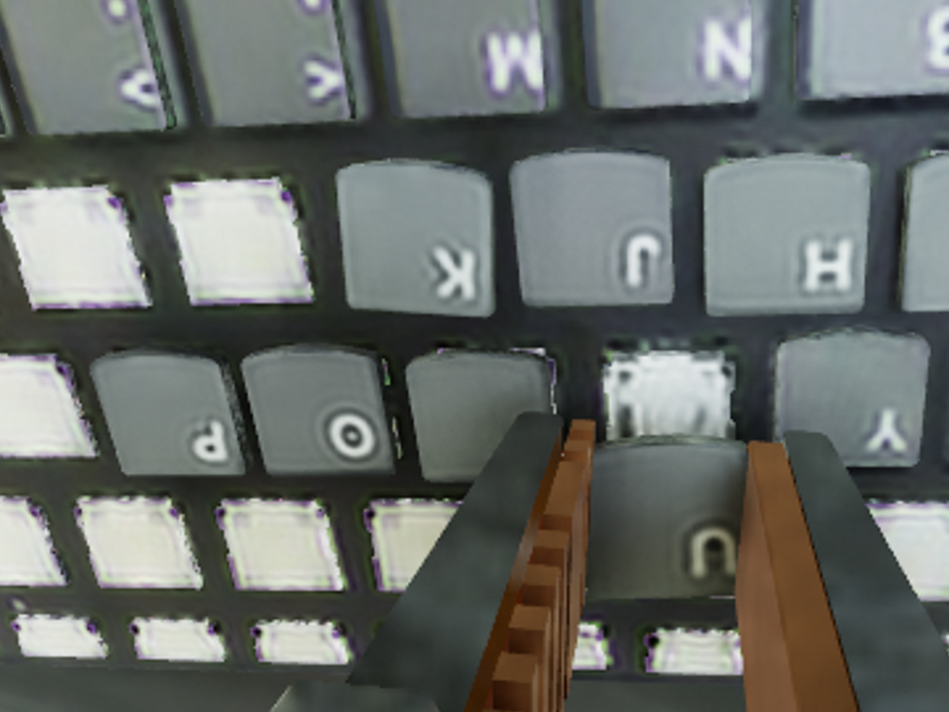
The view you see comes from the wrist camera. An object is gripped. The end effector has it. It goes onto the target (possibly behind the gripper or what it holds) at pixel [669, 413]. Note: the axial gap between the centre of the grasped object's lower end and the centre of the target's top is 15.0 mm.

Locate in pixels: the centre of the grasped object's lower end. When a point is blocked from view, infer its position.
(666, 512)
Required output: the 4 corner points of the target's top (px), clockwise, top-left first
(601, 356), (734, 354), (735, 468), (609, 468)
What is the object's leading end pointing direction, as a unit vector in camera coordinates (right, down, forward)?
[0.07, -0.28, 0.96]
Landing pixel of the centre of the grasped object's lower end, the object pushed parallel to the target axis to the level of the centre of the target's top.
(671, 437)
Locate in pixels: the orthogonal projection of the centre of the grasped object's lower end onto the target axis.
(663, 485)
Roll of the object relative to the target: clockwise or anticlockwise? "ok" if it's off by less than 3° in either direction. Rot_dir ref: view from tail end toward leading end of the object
ok
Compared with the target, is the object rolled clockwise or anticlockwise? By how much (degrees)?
1° anticlockwise
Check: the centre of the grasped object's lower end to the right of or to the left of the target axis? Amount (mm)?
0 mm
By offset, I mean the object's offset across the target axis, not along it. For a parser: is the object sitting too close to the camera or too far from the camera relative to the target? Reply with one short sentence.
It is too far from the camera.
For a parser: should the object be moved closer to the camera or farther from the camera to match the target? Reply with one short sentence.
It should be moved closer to the camera.
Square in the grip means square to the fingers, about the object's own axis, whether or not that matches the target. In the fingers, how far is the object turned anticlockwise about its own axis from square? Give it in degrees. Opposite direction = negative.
7
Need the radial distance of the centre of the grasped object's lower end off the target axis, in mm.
3
